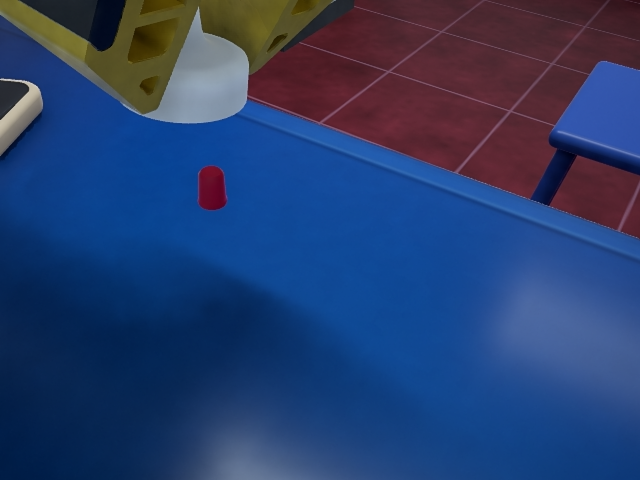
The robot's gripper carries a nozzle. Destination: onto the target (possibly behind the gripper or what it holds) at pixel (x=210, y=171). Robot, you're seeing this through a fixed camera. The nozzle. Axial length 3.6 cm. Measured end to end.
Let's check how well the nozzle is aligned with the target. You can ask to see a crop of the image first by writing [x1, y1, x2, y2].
[50, 20, 240, 210]
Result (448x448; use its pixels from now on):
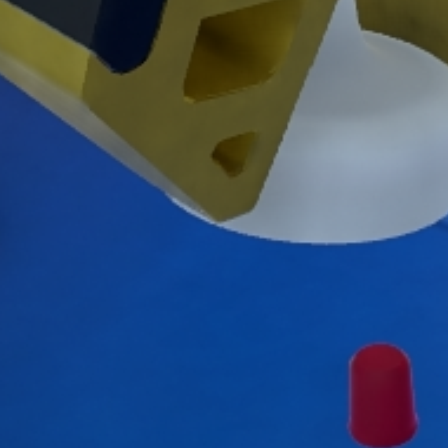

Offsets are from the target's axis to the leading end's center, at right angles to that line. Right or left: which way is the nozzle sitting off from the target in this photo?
left

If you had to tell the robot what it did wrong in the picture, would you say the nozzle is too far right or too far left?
I'd say it's too far left.

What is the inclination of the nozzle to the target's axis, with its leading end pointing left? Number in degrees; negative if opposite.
+5

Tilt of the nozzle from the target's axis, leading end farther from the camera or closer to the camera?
Closer

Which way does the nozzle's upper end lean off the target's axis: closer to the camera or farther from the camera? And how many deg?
Farther, 4°

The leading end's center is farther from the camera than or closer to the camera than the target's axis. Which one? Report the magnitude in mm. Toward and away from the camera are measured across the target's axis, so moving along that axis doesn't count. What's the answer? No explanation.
Closer, 2.1 mm

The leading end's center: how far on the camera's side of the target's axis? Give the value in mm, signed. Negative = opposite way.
+2.1
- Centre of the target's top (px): [379, 357]
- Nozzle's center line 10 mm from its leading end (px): [313, 85]
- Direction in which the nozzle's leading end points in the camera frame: [-0.13, 0.81, 0.58]
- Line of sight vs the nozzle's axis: 66°
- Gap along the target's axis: 25.1 mm
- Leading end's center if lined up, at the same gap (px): [367, 164]
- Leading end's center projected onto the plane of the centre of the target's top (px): [329, 369]
